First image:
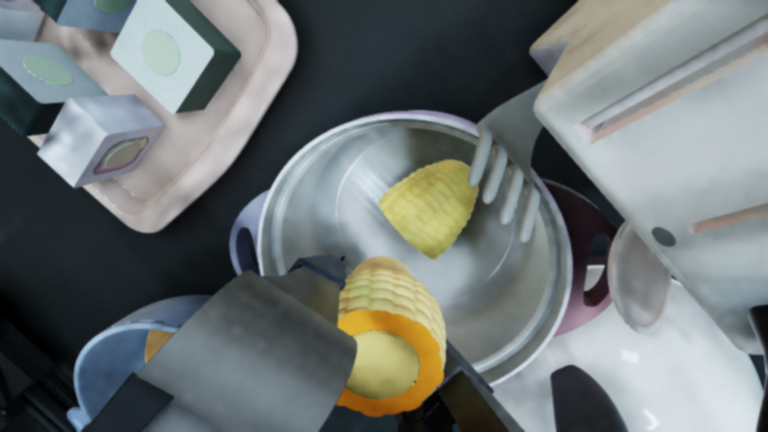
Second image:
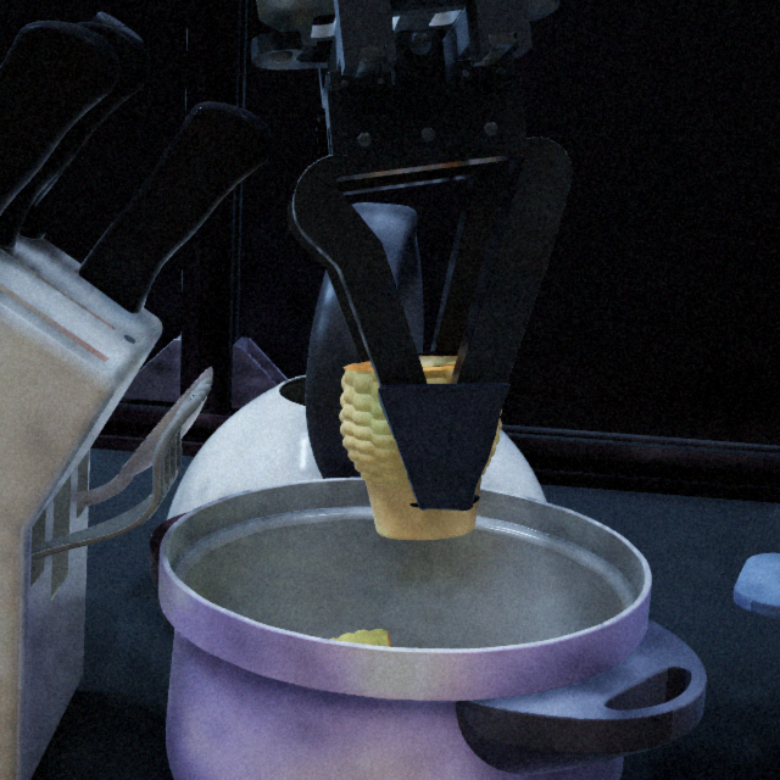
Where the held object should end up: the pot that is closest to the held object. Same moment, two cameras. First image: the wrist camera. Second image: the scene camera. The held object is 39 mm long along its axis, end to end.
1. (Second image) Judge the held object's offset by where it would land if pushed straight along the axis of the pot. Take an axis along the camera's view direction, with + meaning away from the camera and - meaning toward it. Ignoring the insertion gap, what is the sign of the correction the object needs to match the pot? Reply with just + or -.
+

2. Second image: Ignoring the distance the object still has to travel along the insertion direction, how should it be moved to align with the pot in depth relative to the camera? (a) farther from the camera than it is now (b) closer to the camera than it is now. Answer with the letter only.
a

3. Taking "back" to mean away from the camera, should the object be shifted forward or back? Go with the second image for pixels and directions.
back

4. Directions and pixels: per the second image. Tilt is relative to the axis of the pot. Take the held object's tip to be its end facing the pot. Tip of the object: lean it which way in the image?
Left

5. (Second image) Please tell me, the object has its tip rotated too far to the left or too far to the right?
Too far to the right.

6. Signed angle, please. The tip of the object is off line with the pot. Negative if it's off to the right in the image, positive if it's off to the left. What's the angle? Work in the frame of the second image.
-6°

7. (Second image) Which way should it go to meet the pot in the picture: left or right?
Left

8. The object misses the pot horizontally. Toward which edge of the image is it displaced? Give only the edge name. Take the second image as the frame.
right

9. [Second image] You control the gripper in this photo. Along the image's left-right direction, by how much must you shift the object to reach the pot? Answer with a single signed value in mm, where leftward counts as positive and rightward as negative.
+4 mm

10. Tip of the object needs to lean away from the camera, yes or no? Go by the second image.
Yes

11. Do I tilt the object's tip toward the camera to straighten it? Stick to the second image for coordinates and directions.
No.
